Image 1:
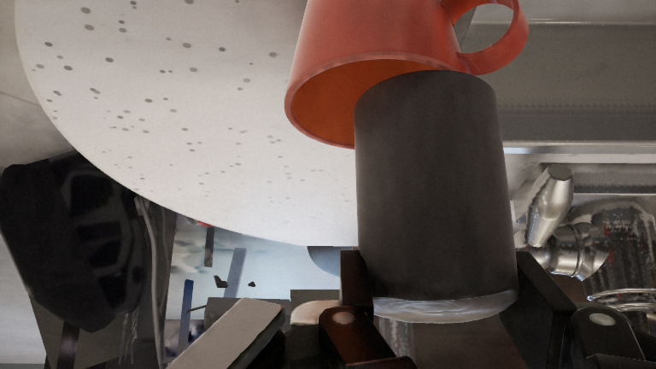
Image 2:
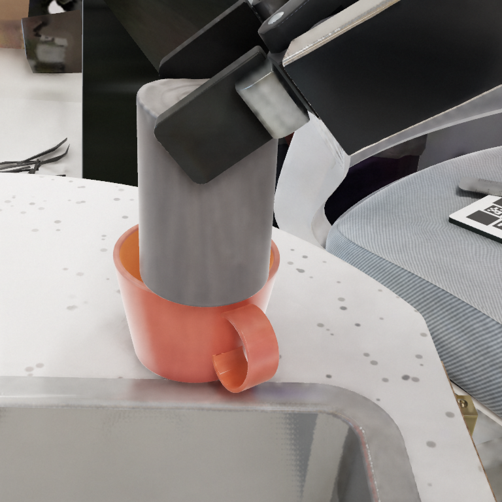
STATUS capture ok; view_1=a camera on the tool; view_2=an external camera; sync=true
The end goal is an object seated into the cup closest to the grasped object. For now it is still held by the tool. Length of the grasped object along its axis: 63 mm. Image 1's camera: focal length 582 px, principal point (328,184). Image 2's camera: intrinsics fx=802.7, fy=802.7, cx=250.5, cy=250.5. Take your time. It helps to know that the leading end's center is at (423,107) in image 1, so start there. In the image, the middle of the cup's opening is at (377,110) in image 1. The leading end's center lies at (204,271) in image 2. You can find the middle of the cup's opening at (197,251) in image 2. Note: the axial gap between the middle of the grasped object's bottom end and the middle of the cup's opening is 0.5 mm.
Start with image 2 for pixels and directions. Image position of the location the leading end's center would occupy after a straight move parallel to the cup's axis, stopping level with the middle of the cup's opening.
(204,272)
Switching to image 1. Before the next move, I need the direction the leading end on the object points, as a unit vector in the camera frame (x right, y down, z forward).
[-0.01, -0.93, 0.38]
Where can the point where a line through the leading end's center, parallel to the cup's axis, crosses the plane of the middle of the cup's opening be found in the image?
(423,106)
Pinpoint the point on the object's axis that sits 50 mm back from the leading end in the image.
(437,267)
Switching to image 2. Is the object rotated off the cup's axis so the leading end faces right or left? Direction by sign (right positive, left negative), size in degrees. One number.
0
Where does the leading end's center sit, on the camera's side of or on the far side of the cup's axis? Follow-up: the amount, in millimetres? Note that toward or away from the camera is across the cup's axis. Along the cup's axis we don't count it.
camera's side, 13.8 mm
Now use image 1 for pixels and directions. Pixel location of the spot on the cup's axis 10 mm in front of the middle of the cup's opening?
(378,138)
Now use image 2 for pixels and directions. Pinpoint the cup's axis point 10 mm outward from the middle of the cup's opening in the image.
(198,226)
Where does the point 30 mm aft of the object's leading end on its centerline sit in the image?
(206,191)
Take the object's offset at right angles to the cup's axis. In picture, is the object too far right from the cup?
Yes
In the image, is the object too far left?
No
